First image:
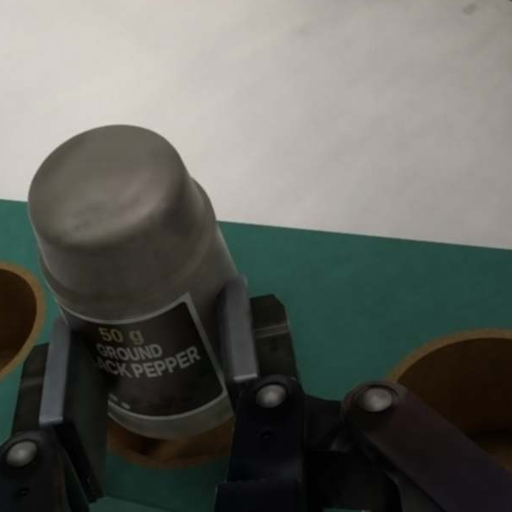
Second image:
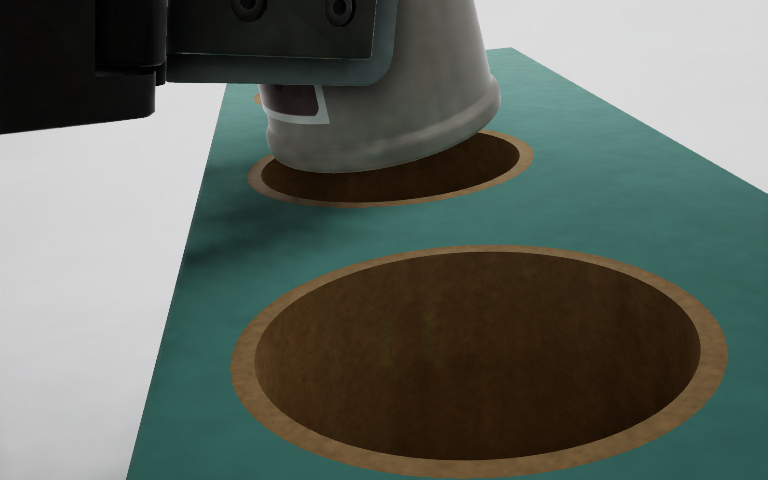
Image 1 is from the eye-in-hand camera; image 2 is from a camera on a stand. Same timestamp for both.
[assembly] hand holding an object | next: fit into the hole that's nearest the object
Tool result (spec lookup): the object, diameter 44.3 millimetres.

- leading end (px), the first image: (179,355)
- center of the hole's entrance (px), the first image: (188,372)
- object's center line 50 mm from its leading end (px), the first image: (128,235)
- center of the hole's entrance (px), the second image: (389,160)
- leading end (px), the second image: (384,124)
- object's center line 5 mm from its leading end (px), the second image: (379,99)
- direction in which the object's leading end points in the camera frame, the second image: [0.20, 0.87, 0.45]
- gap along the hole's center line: 7 mm
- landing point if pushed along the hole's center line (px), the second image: (387,160)
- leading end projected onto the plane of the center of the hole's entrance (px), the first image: (186,373)

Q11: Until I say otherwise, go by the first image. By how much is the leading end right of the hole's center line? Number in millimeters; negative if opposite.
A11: -1

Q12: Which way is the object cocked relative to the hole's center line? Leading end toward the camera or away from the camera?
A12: away

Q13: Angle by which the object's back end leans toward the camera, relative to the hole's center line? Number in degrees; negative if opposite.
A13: 9.4

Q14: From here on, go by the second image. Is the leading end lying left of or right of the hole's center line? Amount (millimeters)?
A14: 0 mm
